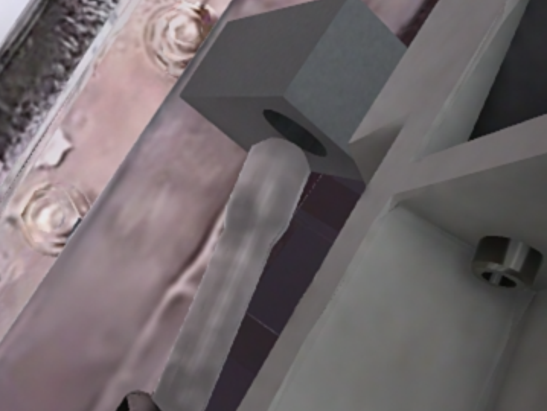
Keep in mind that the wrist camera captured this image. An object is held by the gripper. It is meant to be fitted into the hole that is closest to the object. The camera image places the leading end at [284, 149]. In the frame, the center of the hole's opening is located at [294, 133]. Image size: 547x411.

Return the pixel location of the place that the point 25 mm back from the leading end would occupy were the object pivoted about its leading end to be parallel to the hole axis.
[224, 239]
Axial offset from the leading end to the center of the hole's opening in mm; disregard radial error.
3 mm
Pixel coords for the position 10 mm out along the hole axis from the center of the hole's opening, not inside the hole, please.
[269, 170]
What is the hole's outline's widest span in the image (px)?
78
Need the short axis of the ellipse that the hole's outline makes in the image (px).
19
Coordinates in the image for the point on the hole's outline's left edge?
[262, 110]
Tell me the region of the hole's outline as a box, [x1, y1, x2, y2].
[262, 109, 327, 156]
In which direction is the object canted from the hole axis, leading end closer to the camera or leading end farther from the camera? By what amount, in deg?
14 degrees farther
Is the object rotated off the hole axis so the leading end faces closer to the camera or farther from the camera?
farther
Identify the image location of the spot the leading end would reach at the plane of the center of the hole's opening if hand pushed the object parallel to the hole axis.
[293, 137]
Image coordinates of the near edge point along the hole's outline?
[300, 125]
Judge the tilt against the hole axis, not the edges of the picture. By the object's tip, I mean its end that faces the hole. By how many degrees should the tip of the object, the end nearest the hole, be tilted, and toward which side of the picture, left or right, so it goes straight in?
11° to the right
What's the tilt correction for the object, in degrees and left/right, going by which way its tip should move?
11° right
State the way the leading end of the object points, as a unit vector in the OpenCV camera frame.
[0.38, -0.91, 0.15]
